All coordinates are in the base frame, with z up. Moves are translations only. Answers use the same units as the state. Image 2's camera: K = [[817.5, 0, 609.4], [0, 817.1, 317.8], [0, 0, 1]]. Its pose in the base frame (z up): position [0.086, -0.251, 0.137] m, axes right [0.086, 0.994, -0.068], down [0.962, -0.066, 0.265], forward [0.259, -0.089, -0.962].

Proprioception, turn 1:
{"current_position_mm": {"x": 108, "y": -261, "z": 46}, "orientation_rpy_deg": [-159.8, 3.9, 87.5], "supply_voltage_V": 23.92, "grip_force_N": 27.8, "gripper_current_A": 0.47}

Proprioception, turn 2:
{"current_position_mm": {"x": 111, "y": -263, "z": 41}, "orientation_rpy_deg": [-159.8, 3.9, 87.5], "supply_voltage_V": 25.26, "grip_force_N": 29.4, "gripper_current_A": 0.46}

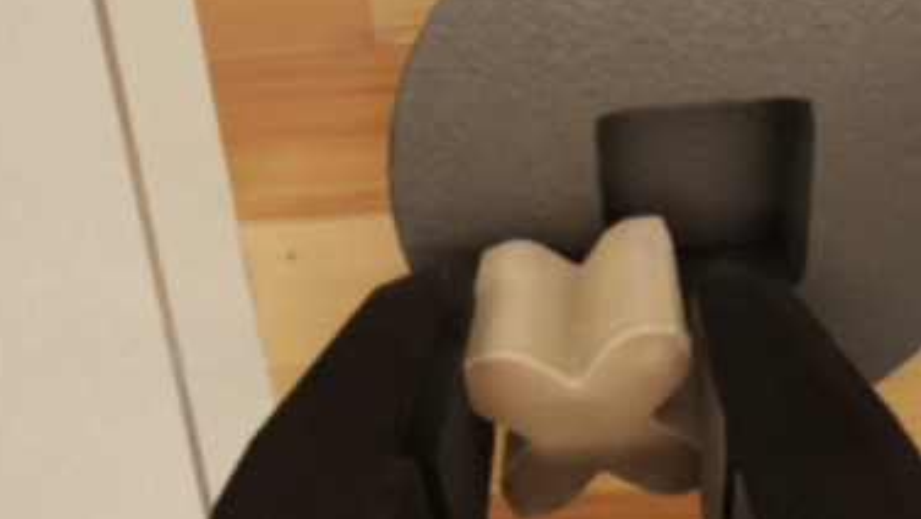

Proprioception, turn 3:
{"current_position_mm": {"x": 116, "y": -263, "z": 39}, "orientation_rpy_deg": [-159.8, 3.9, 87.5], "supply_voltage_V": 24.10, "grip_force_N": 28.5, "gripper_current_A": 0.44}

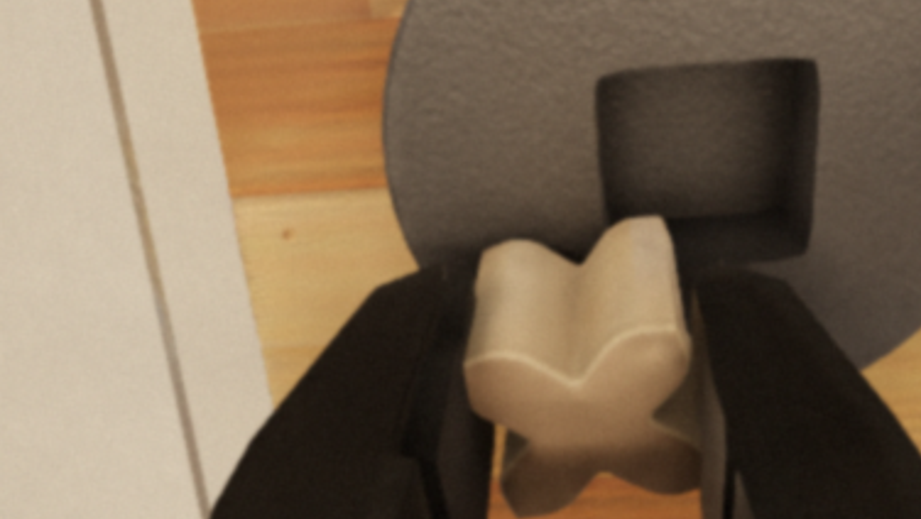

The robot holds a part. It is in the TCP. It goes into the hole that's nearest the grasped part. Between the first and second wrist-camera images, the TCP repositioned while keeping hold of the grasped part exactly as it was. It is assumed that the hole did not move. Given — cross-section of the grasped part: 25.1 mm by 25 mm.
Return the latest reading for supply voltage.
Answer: 24.10 V

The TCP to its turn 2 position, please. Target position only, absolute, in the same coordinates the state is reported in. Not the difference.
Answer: {"x": 111, "y": -263, "z": 41}

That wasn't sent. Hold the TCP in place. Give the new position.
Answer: {"x": 116, "y": -263, "z": 39}
